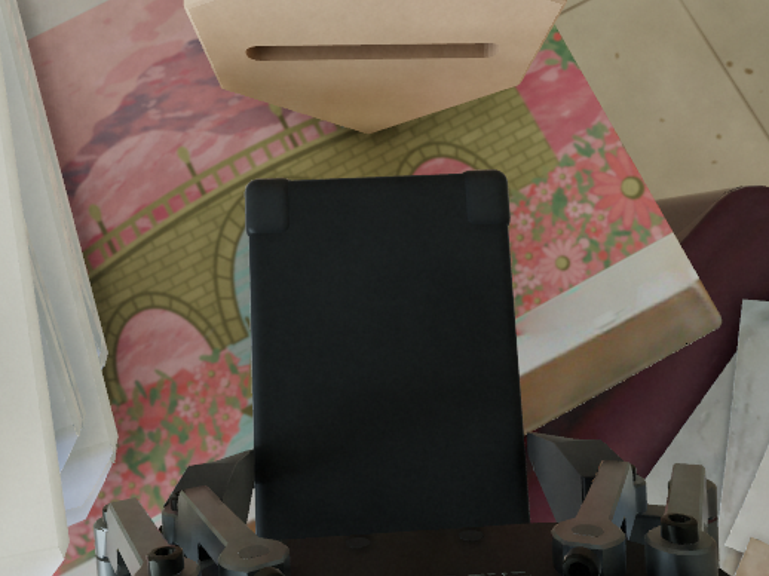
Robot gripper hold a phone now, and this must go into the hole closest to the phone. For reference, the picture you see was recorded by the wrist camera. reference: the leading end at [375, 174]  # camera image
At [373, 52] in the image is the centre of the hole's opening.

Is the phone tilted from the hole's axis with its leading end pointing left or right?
Left

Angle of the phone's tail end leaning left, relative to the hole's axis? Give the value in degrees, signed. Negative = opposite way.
-2

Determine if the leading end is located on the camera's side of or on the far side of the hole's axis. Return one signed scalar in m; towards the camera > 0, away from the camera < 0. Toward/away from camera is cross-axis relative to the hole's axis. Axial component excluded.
0.004

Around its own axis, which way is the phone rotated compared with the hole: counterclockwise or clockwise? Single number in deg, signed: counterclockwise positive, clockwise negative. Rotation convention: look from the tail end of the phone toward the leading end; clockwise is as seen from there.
0

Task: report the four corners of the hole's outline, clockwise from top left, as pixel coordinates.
[243, 46], [503, 42], [496, 57], [248, 60]

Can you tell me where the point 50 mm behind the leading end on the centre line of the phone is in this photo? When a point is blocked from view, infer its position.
[383, 336]

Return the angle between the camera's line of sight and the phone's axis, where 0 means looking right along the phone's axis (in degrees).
75°

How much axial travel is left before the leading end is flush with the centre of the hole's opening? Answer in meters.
0.042 m

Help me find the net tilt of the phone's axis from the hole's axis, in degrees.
2°
